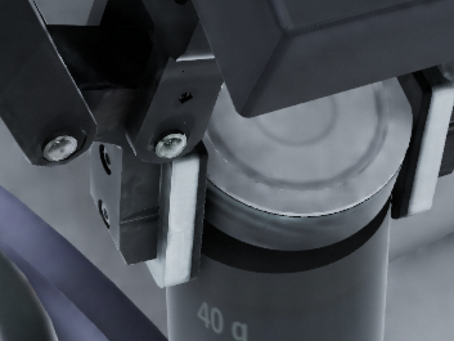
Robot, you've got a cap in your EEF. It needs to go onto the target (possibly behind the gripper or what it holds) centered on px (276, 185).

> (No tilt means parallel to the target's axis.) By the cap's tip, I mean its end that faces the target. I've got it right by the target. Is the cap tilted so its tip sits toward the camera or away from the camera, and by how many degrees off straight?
Tip away from the camera, 14°
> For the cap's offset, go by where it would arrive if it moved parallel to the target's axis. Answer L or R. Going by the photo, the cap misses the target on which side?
R
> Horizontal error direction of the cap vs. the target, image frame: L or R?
R
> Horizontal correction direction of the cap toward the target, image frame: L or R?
L
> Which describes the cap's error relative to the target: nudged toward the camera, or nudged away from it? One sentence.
It's nudged away from the camera.
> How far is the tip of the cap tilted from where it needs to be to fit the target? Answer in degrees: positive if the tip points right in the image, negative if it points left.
-8°
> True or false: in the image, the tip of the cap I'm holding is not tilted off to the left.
False
